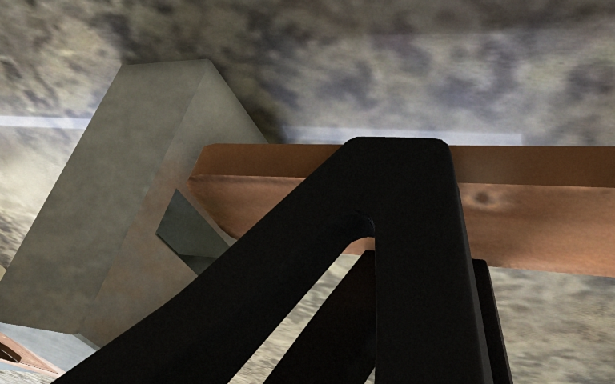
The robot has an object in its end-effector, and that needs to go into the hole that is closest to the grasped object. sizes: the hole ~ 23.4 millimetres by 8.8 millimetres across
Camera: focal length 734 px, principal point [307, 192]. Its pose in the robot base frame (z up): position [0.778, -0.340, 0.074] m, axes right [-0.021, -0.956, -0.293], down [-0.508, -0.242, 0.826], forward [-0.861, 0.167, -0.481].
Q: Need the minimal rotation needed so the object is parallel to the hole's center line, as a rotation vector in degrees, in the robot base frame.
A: [0, 0, 1]
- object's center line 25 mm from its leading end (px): [348, 203]
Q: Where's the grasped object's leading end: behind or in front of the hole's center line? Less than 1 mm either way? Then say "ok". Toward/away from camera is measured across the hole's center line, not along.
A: in front
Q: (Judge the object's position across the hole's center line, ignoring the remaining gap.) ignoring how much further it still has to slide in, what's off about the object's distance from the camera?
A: it's too close
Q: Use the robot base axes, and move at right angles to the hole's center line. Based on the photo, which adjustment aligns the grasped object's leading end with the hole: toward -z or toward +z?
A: +z
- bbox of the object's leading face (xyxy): [179, 149, 241, 239]
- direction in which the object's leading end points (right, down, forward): [-0.88, -0.04, 0.48]
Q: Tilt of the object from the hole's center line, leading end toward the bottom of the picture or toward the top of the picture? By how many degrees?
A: up, 1°
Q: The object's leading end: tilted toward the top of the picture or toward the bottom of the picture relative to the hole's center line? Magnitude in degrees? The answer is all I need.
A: up, 1°
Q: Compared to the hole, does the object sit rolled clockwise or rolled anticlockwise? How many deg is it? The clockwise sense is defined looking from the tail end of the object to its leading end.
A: clockwise, 1°
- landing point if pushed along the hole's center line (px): [197, 195]
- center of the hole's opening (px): [202, 248]
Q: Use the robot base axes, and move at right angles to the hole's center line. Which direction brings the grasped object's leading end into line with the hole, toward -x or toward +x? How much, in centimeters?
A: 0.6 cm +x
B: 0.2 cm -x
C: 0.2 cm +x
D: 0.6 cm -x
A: D
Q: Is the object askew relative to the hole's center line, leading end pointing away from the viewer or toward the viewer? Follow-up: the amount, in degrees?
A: 0°
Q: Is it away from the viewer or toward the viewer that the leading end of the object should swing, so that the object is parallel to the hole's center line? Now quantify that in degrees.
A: 0°
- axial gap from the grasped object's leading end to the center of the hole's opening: 0.3 cm
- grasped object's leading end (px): [212, 196]
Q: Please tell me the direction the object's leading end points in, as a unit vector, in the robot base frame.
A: [-0.38, 0.93, -0.01]
